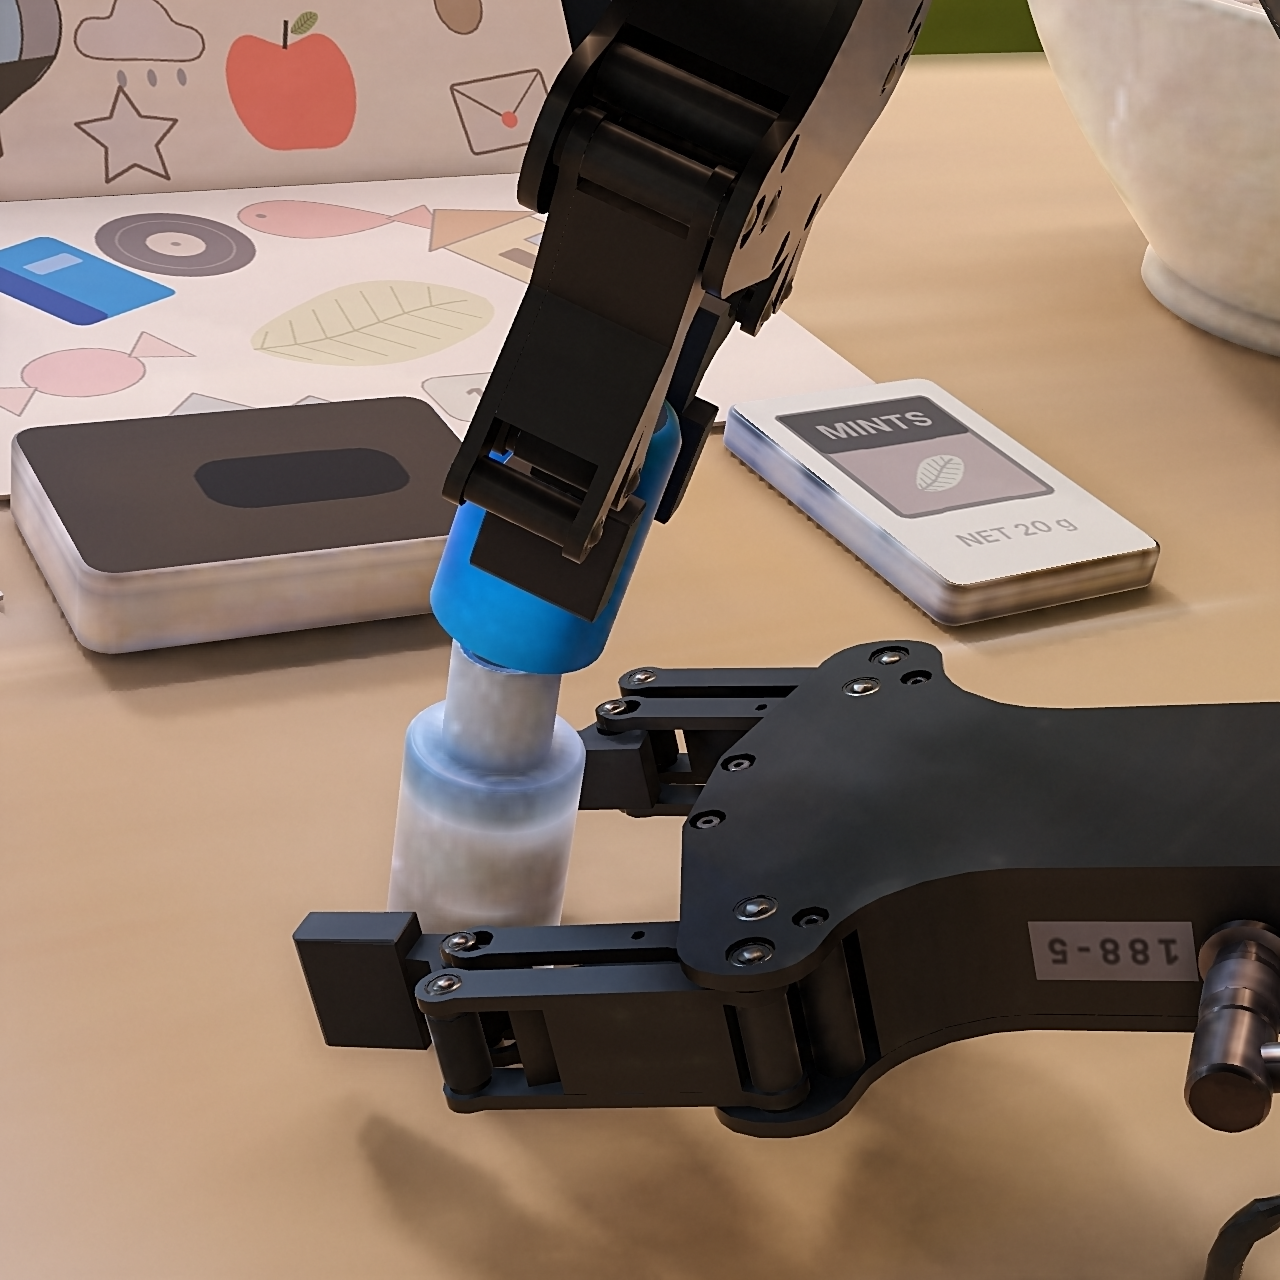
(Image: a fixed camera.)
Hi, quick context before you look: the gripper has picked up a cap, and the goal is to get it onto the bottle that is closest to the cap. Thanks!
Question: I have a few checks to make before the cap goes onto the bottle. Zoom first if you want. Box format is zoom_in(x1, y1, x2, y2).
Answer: zoom_in(350, 510, 660, 820)
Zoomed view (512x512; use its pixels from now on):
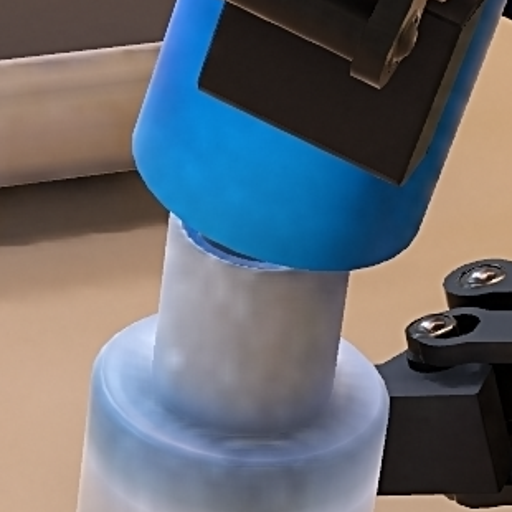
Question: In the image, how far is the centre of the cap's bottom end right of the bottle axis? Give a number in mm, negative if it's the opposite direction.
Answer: +0.8
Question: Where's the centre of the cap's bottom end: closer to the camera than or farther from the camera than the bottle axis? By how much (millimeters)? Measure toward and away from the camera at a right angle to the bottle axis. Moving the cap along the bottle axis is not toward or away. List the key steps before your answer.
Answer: Lower end at (278, 176), bottle at (262, 225)
Gap along the axis ≈ 2.9 mm
Pushed straight on, it lands at (274, 205)
Its miss has a component of 20.8 px farther from the camera
Scale that way ≈ 6.02 px/mm
Offset = 20.8 / 6.02 = 3.5 mm
Answer: Farther, 3.5 mm
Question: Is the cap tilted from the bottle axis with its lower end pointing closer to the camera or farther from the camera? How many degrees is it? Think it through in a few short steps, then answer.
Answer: Lower end at (278, 176)
10 mm back along its center line: (311, 83)
If it were straight, that would be at (291, 75)
The difference has a component of 3.1 px closer to the camera
At about 5.75 px/mm, that's 3.1 / 5.75 = 0.5 mm
Its rear end leans asin(0.5 / 10) = 3° that way, so its lower end points farther from the camera
Answer: Farther, 3°
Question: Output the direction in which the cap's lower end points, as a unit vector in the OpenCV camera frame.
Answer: [-0.31, 0.78, 0.54]
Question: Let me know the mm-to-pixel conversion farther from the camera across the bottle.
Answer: 6.1
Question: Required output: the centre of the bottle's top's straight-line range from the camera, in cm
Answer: 33.4 cm
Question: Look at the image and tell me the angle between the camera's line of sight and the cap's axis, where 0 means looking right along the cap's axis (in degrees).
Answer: 57°
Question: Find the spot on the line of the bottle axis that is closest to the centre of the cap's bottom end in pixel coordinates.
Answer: (266, 195)
